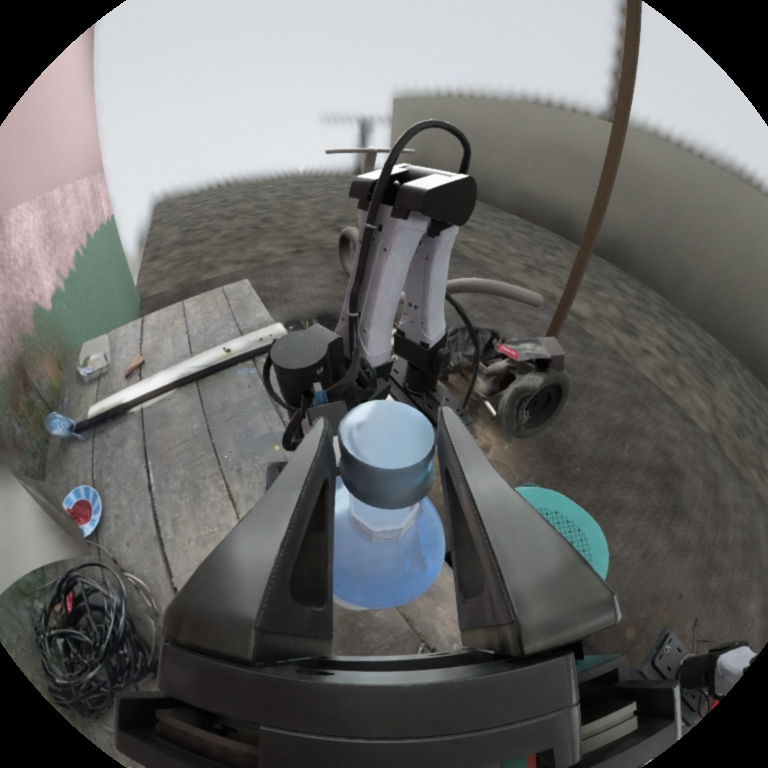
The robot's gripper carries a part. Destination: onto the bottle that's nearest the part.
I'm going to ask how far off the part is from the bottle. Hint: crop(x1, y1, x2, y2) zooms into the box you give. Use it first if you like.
crop(310, 370, 480, 540)
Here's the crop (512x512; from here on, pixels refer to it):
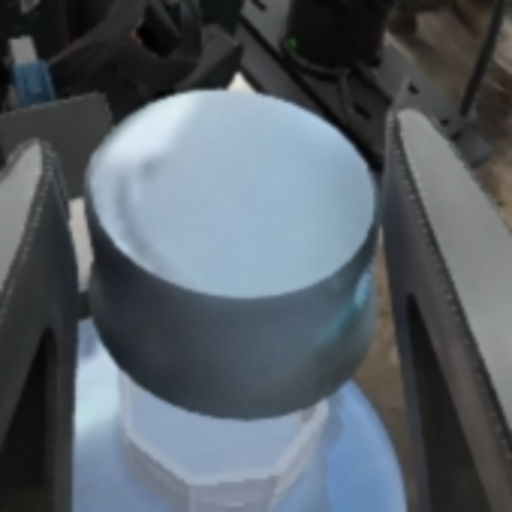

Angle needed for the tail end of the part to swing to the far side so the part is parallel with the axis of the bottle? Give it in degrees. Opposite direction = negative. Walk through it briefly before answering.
Lower end at [232, 297]
20 mm back along its center line: [245, 186]
If it were straight, that would be at [245, 200]
The difference has a component of 15.0 px to the far side
At about 7.93 px/mm, that's 15.0 / 7.93 = 1.9 mm
Its tail end leans asin(1.9 / 20) = 5° that way, so its lower end points to the near side
So: -5

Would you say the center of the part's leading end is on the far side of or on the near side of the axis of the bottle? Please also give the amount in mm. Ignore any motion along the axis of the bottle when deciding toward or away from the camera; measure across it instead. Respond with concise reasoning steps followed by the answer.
Lower end at [232, 297], bottle at [223, 386]
Gap along the axis ≈ 15.9 mm
Pushed straight on, it lands at [225, 356]
Its miss has a component of 30.1 px to the far side
Scale that way ≈ 6.81 px/mm
Offset = 30.1 / 6.81 = 4.4 mm
So: Far side, 4.4 mm
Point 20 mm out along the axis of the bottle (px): [233, 313]
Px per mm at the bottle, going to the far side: 6.9
